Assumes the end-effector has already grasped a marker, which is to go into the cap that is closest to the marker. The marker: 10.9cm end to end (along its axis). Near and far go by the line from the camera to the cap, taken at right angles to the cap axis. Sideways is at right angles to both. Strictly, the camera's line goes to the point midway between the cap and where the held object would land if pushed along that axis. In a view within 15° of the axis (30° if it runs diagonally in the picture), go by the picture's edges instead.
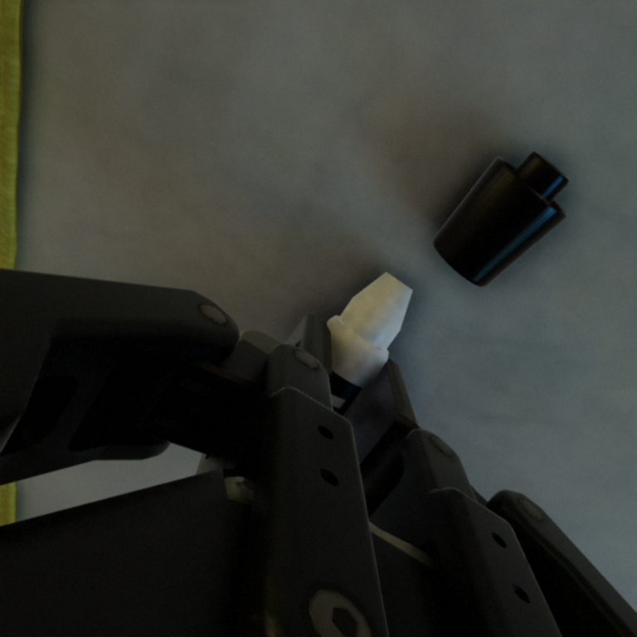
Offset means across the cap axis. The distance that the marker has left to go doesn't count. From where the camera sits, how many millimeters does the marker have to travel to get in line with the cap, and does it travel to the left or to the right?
7.5 mm, to the right

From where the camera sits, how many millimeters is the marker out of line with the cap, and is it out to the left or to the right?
7.5 mm, to the left

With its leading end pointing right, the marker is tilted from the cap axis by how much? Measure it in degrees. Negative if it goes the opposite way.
-7.4

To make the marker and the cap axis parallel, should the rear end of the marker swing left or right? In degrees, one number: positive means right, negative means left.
-7.4

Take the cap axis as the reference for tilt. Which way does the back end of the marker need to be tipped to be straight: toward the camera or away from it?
The back end needs to be tipped away from the camera.

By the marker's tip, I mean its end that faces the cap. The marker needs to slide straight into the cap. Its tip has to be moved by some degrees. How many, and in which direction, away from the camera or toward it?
18.7 degrees, toward the camera.

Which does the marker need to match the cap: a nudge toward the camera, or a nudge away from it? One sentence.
It needs a nudge toward the camera.

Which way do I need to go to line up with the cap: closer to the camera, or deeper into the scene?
Closer to the camera.

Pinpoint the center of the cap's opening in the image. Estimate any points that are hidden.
(459, 262)

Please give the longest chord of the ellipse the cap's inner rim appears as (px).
63 px

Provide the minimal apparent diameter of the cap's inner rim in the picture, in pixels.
15 px

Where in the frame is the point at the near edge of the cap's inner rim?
(454, 269)

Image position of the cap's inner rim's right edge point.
(483, 283)

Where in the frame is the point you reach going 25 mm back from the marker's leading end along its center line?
(342, 361)

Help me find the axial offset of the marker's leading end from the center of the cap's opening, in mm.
13.7 mm

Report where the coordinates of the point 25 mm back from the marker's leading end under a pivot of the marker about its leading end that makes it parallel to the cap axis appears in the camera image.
(340, 346)

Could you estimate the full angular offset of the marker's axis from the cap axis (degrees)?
20.0 deg
